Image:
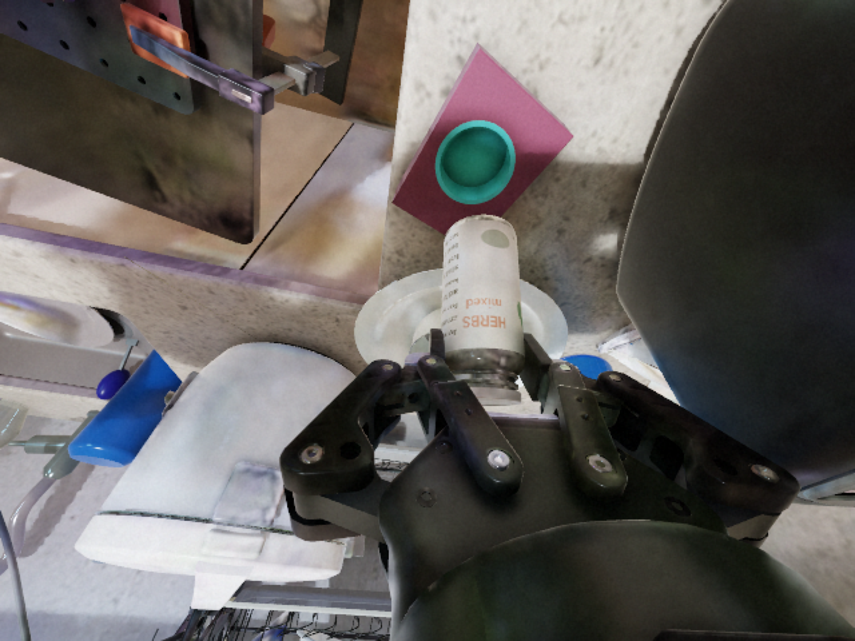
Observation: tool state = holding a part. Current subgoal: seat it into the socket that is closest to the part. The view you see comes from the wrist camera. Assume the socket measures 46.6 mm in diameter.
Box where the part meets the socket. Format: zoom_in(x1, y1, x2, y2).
zoom_in(230, 0, 690, 460)
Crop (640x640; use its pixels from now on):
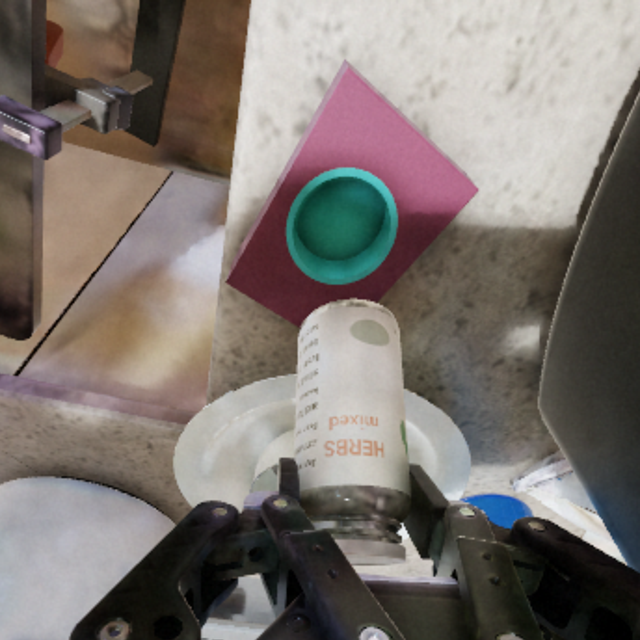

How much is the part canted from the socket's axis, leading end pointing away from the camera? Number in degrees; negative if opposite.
-20

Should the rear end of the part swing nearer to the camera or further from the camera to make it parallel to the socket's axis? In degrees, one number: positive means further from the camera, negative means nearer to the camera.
-20

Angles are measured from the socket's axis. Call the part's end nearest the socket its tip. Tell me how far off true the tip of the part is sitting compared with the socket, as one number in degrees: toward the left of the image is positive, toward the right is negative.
-3°

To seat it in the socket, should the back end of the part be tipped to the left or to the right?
right

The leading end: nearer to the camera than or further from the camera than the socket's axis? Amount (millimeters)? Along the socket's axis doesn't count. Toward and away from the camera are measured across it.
28.3 mm further

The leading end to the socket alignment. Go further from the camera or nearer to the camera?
Nearer
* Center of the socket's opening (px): (340, 232)
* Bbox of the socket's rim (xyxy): [292, 176, 390, 278]
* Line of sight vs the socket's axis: 21 deg
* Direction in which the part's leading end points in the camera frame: [0.05, -0.93, 0.36]
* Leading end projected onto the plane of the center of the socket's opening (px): (344, 287)
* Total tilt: 20 deg
